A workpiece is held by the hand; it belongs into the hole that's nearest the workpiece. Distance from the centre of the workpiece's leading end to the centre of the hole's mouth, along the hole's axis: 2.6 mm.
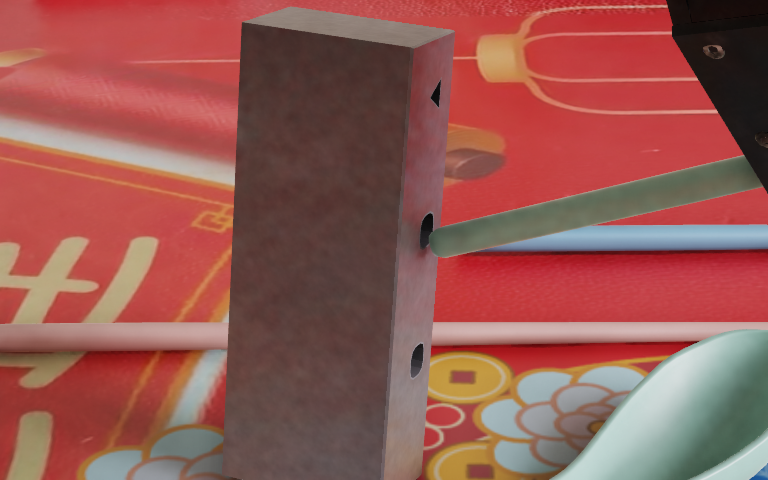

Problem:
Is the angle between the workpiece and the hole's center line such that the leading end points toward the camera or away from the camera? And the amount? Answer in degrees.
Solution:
Away, 25°
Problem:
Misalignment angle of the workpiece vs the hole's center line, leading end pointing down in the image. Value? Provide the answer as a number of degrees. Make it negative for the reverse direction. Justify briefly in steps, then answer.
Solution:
Leading end at (435, 244)
50 mm back along its center line: (637, 197)
If it were straight, that would be at (684, 290)
The difference has a component of 81.5 px up in the image
At about 5.51 px/mm, that's 81.5 / 5.51 = 14.8 mm
Its back end leans asin(14.8 / 50) = 17° that way, so its leading end points down in the image
=> 17
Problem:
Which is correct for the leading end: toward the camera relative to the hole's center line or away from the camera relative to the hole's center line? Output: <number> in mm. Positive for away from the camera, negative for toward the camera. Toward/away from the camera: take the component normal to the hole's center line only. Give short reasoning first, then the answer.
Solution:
Leading end at (435, 244), hole at (426, 230)
Gap along the axis ≈ 2.6 mm
Pushed straight in, it lands at (423, 241)
Its miss has a component of 1.5 px toward the camera
Scale that way ≈ 1.75 px/mm
Offset = 1.5 / 1.75 = 0.9 mm
=> -0.9
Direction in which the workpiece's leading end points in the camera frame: [-0.70, 0.17, 0.70]
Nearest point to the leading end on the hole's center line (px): (439, 232)
